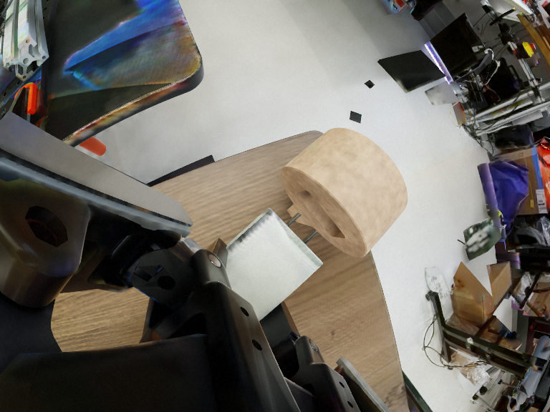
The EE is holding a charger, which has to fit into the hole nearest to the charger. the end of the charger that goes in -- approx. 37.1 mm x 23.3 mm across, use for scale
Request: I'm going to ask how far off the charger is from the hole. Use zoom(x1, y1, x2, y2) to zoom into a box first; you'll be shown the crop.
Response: zoom(210, 80, 460, 330)
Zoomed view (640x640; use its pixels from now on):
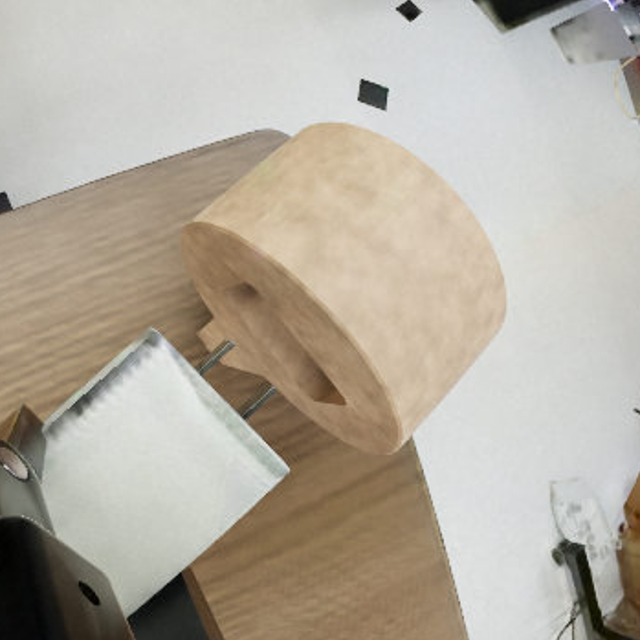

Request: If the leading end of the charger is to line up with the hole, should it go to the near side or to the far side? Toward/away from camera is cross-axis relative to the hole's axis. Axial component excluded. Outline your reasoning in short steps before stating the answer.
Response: Leading end at [251, 364], hole at [282, 346]
Gap along the axis ≈ 14.5 mm
Pushed straight in, it lands at [302, 315]
Its miss has a component of 35.0 px to the near side
Scale that way ≈ 1.38 px/mm
Offset = 35.0 / 1.38 = 25.4 mm
Answer: far side

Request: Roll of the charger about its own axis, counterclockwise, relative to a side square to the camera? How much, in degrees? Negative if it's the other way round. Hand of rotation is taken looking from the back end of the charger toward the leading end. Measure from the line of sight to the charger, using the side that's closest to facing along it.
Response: -12

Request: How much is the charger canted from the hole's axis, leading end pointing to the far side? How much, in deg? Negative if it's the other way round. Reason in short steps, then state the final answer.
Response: If it were straight, the charger would be seen about 77° from end-on
It's seen about 83° from end-on
Its back end leans 83 - 77 = 6° to the far side, so its leading end points to the near side
Answer: -6

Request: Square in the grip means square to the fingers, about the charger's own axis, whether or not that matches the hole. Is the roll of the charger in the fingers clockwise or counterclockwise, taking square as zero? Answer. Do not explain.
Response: counterclockwise

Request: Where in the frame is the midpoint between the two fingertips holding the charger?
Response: [68, 519]

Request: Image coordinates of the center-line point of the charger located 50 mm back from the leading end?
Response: [64, 534]

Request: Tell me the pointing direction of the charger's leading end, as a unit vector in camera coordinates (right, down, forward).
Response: [0.74, -0.67, 0.07]
